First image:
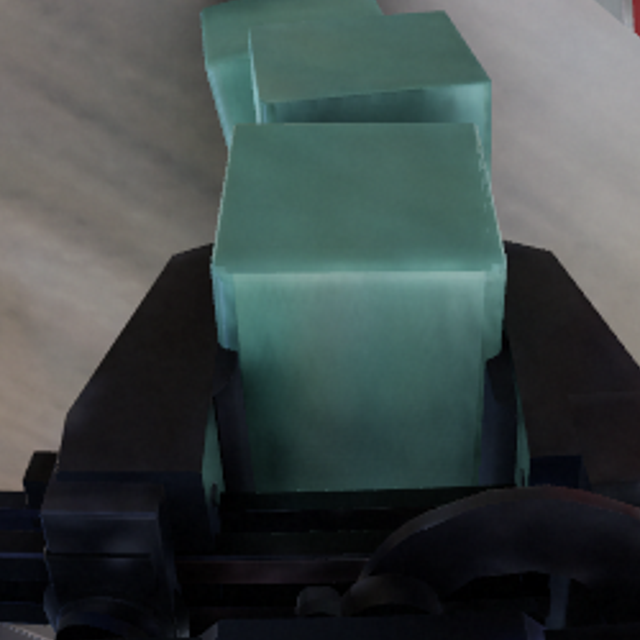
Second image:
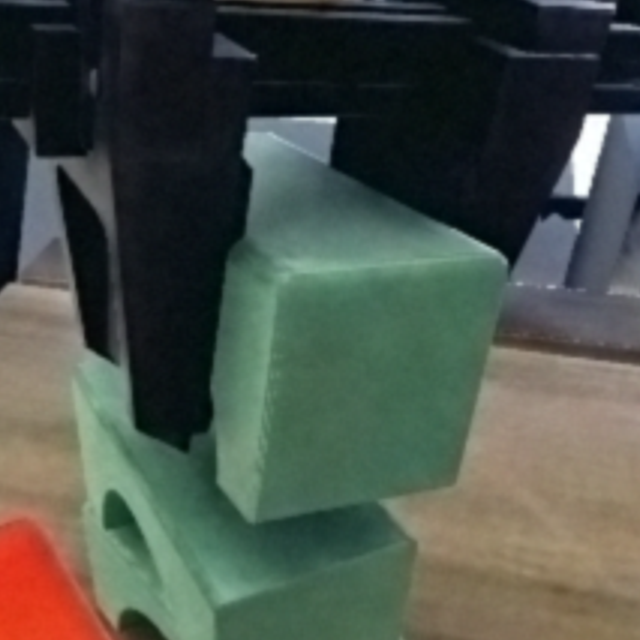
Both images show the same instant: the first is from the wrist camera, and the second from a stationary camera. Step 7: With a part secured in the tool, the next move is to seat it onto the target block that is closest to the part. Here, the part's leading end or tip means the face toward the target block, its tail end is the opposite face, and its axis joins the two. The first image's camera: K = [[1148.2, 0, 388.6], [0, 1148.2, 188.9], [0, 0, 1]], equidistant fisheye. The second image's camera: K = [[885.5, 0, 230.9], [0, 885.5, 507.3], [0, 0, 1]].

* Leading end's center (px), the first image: (358, 324)
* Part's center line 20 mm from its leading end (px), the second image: (265, 263)
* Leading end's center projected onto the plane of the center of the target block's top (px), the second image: (253, 434)
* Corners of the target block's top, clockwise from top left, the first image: (259, 102), (493, 82), (485, 450), (291, 474)
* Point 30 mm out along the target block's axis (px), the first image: (426, 429)
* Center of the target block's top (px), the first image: (384, 295)
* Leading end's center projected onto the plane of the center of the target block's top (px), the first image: (351, 297)
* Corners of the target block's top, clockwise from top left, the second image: (72, 365), (233, 327), (420, 536), (214, 606)

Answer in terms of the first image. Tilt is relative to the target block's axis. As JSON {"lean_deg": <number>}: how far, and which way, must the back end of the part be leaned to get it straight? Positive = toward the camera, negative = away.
{"lean_deg": 3.6}

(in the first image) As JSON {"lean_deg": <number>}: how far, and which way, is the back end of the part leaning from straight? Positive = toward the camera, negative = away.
{"lean_deg": -3.6}
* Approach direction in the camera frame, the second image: [0.00, 0.75, 0.66]
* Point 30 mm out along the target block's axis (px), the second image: (223, 253)

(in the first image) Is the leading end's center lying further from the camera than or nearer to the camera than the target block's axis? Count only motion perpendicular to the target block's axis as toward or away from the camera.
Nearer
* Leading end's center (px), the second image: (254, 397)
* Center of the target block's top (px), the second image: (225, 440)
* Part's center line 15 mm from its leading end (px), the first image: (362, 400)

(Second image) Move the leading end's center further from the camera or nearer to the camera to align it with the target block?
Nearer

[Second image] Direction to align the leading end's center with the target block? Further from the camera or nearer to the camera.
Nearer

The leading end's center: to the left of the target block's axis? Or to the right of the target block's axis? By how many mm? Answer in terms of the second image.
4 mm right

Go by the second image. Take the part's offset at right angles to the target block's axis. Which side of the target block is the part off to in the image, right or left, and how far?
Right, 4 mm
